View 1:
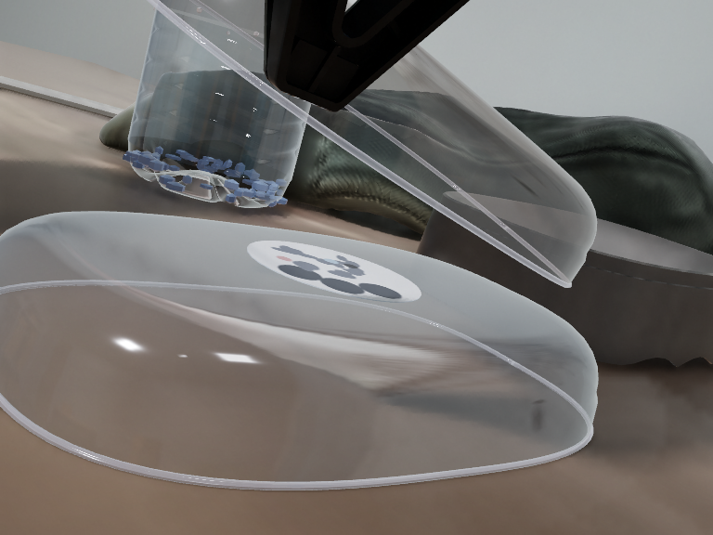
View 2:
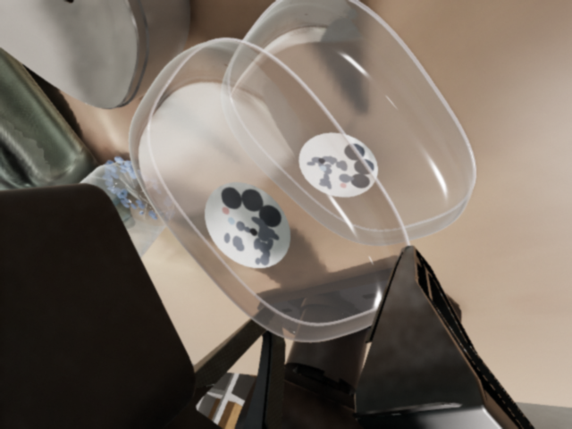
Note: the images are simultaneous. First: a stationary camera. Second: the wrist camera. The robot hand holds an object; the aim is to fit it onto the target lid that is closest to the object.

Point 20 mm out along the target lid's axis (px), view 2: (325, 196)
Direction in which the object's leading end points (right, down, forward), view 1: [-0.59, 0.78, 0.19]
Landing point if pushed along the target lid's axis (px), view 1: (327, 243)
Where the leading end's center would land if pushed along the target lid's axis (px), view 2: (289, 167)
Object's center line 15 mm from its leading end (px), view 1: (396, 78)
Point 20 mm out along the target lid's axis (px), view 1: (359, 177)
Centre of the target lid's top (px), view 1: (334, 268)
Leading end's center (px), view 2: (268, 205)

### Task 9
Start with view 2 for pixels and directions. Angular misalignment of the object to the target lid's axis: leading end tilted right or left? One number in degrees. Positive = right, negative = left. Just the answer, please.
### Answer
+8

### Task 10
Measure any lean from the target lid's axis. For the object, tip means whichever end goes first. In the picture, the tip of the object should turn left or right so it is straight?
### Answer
left

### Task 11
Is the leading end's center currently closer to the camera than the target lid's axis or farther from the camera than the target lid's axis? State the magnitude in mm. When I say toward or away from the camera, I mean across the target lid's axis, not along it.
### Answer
13.0 mm farther

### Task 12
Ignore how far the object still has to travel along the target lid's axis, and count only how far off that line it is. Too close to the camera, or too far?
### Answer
Too far.
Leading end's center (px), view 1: (357, 131)

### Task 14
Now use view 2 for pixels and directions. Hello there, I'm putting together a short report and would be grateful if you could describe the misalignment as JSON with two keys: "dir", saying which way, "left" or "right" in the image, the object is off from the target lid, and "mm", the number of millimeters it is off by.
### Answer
{"dir": "left", "mm": 21.2}
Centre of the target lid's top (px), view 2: (336, 168)

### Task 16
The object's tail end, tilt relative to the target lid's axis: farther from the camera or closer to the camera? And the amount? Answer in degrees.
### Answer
20° closer
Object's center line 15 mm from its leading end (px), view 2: (254, 219)
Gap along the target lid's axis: 27.7 mm

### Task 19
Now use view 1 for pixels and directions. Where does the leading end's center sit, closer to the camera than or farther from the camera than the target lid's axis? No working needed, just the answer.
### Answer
Farther
